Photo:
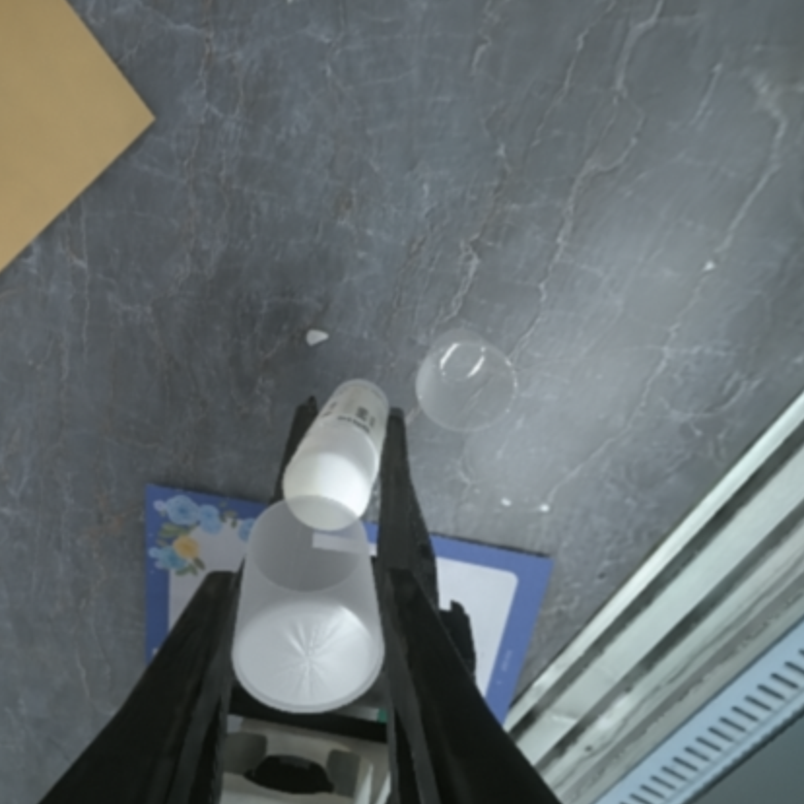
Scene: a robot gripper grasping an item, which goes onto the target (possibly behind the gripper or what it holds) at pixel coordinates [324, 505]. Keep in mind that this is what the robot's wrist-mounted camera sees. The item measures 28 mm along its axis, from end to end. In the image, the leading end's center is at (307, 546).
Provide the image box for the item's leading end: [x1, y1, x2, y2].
[247, 494, 367, 594]

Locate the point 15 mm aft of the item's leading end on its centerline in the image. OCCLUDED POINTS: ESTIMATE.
(308, 600)

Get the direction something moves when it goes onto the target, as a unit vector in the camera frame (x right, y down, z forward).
[0.16, -0.31, 0.94]

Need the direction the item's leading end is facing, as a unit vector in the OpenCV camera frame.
[-0.04, -0.32, 0.95]

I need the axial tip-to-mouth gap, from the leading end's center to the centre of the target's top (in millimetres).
22.8

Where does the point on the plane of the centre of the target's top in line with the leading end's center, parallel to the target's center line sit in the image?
(325, 486)

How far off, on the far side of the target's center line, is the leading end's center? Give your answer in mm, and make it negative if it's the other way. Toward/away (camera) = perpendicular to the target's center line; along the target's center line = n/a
-5.3

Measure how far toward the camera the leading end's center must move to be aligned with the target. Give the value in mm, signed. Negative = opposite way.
-5.3

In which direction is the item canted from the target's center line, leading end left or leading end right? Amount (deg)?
11.0° left

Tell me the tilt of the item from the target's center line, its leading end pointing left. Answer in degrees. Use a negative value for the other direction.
11.0
